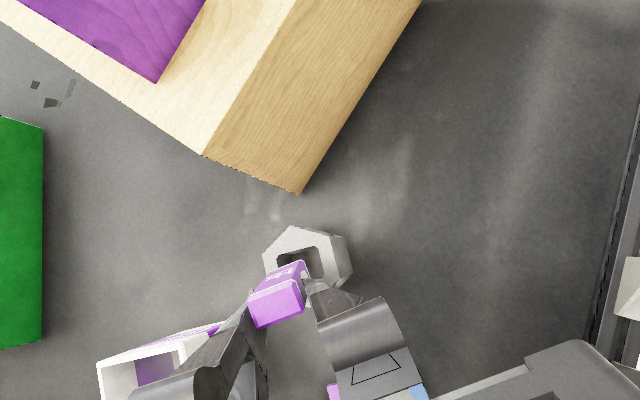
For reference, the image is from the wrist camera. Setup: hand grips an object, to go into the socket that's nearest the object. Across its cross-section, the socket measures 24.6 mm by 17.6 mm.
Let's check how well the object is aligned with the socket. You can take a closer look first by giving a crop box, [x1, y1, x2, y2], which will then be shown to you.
[190, 190, 360, 360]
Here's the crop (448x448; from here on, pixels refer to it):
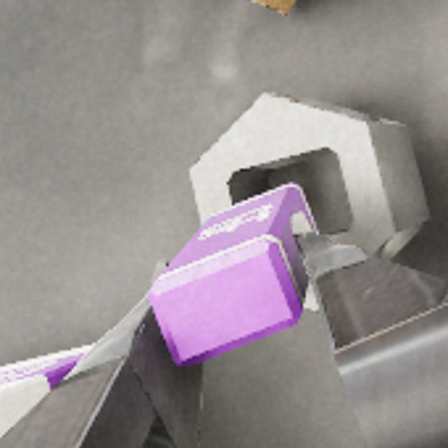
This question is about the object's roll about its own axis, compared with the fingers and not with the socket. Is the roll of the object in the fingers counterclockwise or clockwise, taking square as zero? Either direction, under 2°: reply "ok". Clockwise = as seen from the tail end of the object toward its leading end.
ok
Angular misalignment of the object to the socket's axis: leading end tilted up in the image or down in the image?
Up
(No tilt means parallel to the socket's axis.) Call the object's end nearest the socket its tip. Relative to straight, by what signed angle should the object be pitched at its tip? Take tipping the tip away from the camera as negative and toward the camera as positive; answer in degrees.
+11°
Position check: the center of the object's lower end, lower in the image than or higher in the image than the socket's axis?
Lower
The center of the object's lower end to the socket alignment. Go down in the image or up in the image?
Up
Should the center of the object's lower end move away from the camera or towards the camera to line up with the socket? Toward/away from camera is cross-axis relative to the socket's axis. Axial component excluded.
Towards
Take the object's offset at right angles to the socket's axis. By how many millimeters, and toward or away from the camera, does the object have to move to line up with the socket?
5 mm toward the camera.
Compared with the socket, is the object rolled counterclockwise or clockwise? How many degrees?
7° counterclockwise
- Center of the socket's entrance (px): (289, 200)
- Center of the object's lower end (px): (264, 226)
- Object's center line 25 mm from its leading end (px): (251, 251)
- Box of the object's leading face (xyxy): [206, 178, 322, 275]
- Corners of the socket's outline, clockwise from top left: (224, 173), (335, 143), (356, 228), (243, 256)
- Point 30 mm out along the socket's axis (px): (242, 208)
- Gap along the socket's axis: 5 mm
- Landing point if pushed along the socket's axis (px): (271, 225)
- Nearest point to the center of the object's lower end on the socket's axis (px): (282, 201)
